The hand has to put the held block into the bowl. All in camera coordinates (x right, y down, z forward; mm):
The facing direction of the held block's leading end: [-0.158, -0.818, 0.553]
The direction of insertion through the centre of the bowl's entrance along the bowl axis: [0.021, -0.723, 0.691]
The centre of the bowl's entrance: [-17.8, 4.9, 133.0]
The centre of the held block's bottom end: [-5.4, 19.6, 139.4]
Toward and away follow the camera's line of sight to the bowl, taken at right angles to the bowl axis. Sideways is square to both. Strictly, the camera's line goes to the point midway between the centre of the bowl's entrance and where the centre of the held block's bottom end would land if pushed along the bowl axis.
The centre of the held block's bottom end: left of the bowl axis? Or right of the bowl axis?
Right
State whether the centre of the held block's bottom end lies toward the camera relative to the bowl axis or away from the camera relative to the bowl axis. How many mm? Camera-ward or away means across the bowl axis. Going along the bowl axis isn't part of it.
Away, 13.1 mm
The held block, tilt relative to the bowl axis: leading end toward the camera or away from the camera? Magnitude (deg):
Toward, 8°
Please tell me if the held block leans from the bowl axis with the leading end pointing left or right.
Left
